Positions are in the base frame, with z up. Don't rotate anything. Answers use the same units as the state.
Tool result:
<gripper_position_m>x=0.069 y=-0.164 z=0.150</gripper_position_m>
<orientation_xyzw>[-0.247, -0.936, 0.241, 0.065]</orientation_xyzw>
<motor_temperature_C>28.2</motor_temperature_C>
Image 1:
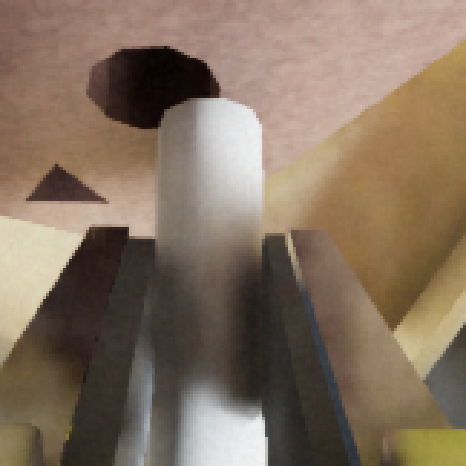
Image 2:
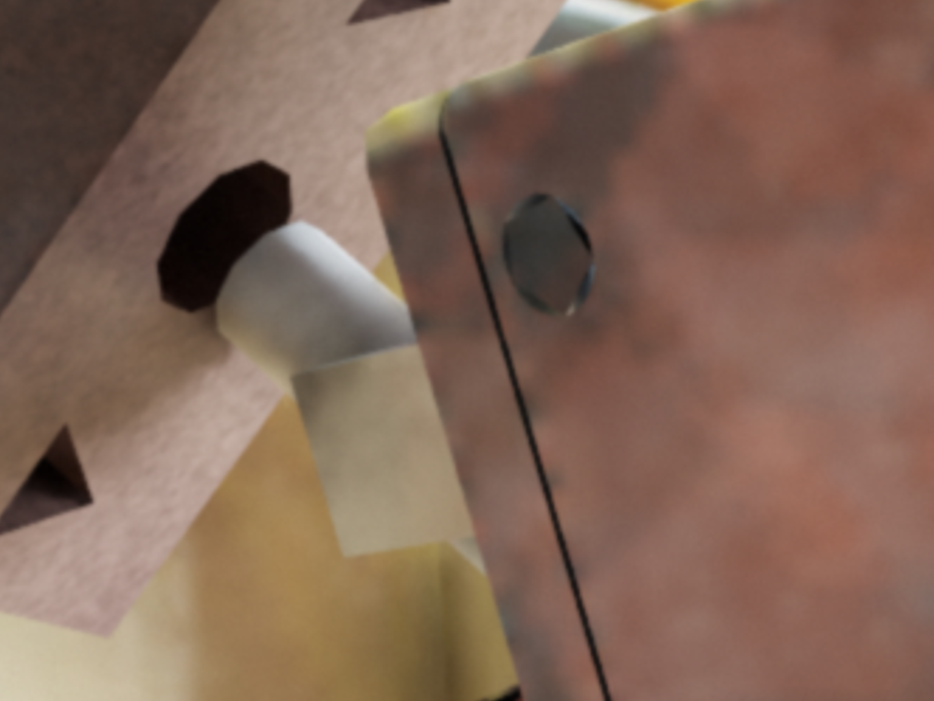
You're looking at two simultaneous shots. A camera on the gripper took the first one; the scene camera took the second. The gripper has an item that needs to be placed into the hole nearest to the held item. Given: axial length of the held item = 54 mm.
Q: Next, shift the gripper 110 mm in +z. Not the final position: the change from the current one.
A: x=0.000 y=0.000 z=0.110
